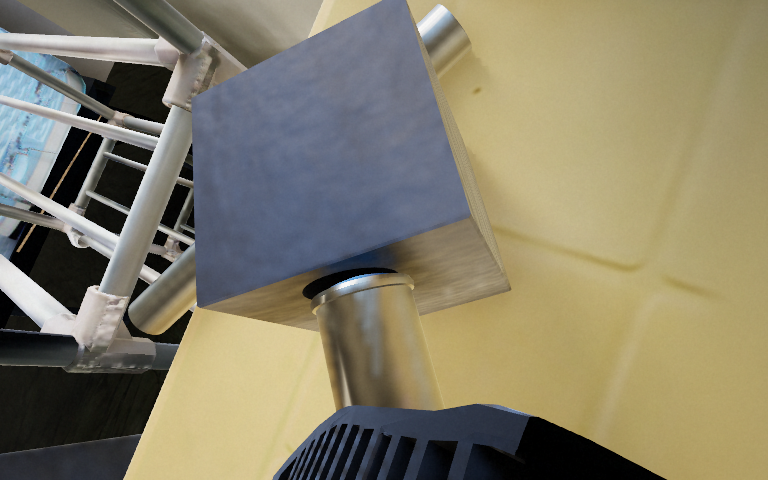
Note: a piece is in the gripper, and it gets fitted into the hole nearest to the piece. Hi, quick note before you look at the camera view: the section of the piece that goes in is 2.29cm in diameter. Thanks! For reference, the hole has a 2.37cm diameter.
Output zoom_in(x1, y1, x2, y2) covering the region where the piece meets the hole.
zoom_in(200, 140, 490, 430)
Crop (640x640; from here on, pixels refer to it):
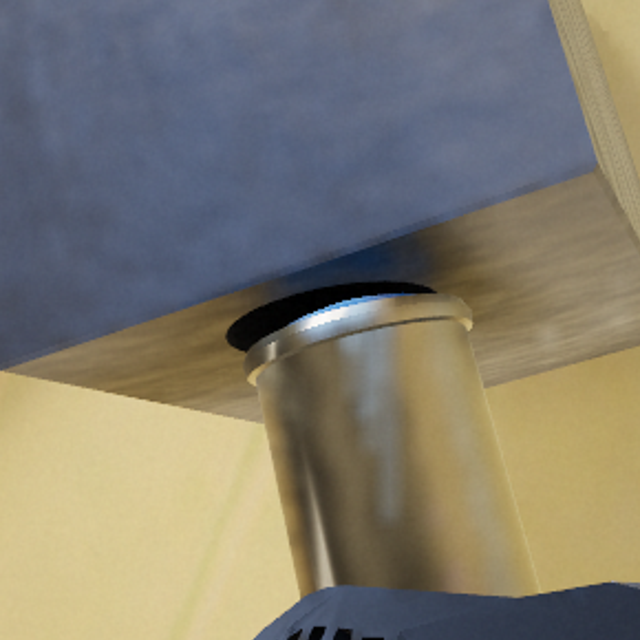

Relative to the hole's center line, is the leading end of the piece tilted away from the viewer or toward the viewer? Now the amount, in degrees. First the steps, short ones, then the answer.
Leading end at (350, 306)
20 mm back along its center line: (399, 509)
If it were straight, that would be at (387, 511)
The difference has a component of 1.6 px away from the viewer
At about 1.13 px/mm, that's 1.6 / 1.13 = 1.4 mm
Its back end leans asin(1.4 / 20) = 4° that way, so its leading end points toward the viewer
So: Toward, 4°

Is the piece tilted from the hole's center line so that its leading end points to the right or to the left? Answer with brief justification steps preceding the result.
Leading end at (350, 306)
20 mm back along its center line: (399, 509)
If it were straight, that would be at (387, 511)
The difference has a component of 12.8 px to the right
At about 10.83 px/mm, that's 12.8 / 10.83 = 1.2 mm
Its back end leans asin(1.2 / 20) = 3° that way, so its leading end points to the left
So: Left

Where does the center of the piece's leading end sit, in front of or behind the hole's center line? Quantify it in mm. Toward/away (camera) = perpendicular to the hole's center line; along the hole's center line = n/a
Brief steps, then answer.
Leading end at (350, 306), hole at (334, 321)
Gap along the axis ≈ 1.7 mm
Pushed straight in, it lands at (347, 290)
Its miss has a component of 27.9 px toward the viewer
Scale that way ≈ 2.94 px/mm
Offset = 27.9 / 2.94 = 9.5 mm
So: In front, 9.5 mm
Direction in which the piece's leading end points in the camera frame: [-0.25, -0.92, 0.31]
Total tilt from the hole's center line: 5°
